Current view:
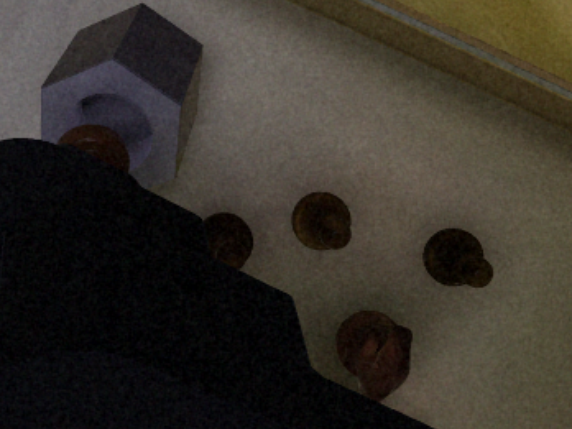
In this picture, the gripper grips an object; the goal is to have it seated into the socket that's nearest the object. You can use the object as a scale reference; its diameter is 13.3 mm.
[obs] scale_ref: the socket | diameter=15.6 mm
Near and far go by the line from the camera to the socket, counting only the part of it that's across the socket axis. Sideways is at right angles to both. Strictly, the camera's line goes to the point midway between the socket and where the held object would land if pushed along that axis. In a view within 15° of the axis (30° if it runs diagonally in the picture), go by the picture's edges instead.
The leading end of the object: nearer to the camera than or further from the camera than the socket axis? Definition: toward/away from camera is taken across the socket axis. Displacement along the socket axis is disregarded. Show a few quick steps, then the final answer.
Leading end at [91, 155], socket at [108, 134]
Gap along the axis ≈ 3.1 mm
Pushed straight in, it lands at [94, 147]
Its miss has a component of 17.6 px further from the camera
Scale that way ≈ 5.01 px/mm
Offset = 17.6 / 5.01 = 3.5 mm
Final answer: Further
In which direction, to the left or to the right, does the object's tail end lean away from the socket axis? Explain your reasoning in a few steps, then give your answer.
Leading end at [91, 155]
10 mm back along its center line: [92, 188]
If it were straight, that would be at [77, 182]
The difference has a component of 15.7 px to the right
At about 6.06 px/mm, that's 15.7 / 6.06 = 2.6 mm
Its tail end leans asin(2.6 / 10) = 15° that way, so its leading end points to the left
Final answer: Right
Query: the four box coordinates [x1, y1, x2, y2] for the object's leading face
[53, 122, 128, 186]
